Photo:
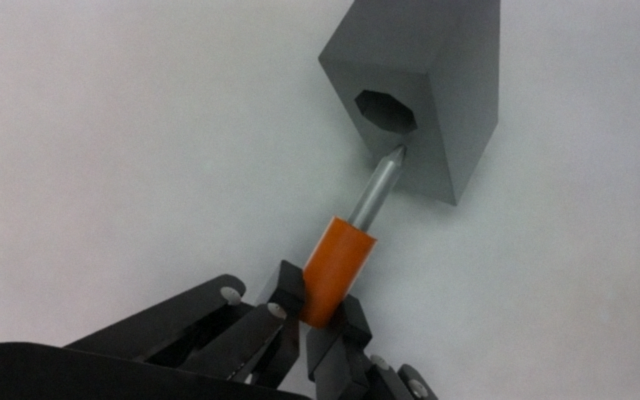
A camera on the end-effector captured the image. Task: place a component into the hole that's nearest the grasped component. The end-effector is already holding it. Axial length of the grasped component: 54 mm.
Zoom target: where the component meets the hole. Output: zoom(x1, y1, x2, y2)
zoom(250, 70, 510, 330)
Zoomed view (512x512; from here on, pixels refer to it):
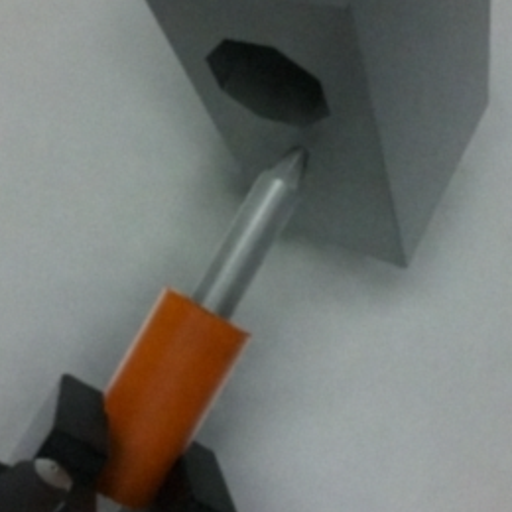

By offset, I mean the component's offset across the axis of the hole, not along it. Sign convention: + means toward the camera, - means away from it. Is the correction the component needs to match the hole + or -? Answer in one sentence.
The correction is +.

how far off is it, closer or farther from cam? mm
farther, 9.1 mm

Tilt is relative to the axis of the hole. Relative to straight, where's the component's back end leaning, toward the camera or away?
It's leaning away from the camera.

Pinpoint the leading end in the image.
(302, 147)

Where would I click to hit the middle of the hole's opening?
(266, 85)

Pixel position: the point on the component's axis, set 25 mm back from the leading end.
(212, 303)

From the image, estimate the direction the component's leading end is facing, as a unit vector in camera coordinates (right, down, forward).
[0.50, -0.87, -0.03]

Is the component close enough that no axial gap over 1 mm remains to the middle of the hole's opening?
Yes

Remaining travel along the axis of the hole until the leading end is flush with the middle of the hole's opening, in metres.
0.0009 m

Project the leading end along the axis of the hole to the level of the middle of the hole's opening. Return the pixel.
(305, 142)
